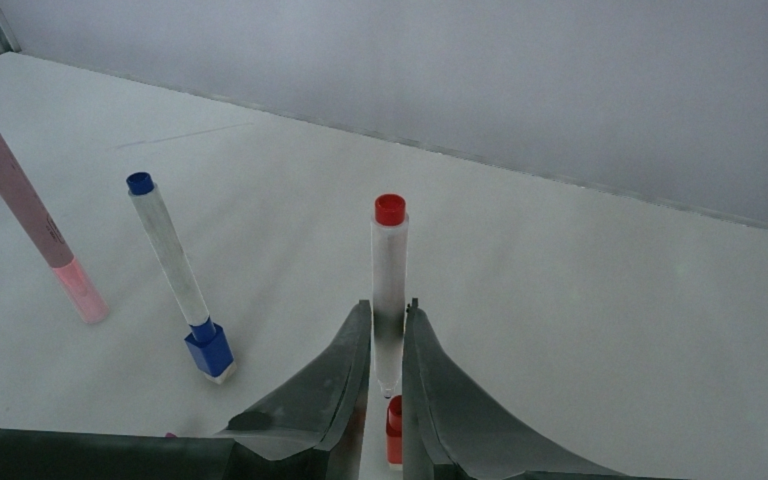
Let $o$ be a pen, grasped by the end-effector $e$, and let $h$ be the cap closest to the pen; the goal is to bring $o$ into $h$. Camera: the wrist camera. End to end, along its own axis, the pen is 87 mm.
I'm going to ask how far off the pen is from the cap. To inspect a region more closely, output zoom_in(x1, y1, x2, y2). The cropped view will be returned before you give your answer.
zoom_in(340, 350, 440, 450)
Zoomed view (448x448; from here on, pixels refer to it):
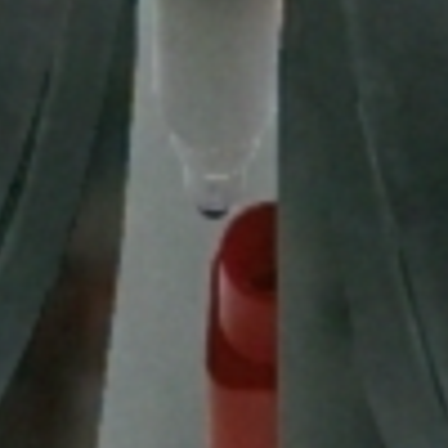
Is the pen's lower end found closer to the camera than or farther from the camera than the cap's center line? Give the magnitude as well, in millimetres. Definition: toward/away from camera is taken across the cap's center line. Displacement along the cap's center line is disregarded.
2.1 mm farther
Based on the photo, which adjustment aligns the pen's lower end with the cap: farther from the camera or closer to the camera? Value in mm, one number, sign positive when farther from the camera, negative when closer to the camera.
-2.1
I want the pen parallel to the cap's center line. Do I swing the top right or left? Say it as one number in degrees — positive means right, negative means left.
-1
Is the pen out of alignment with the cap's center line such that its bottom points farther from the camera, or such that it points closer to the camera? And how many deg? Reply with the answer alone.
0 degrees
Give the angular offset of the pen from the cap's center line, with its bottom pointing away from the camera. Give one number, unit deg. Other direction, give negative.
0
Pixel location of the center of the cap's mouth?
(275, 249)
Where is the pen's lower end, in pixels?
(214, 208)
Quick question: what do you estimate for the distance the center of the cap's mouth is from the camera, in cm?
18.1 cm
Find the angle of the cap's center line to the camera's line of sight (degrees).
29
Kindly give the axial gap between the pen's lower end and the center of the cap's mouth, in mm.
2.5
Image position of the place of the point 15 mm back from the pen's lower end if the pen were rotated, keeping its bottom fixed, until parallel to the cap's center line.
(212, 103)
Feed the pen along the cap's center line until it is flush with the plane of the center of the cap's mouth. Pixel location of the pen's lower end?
(215, 225)
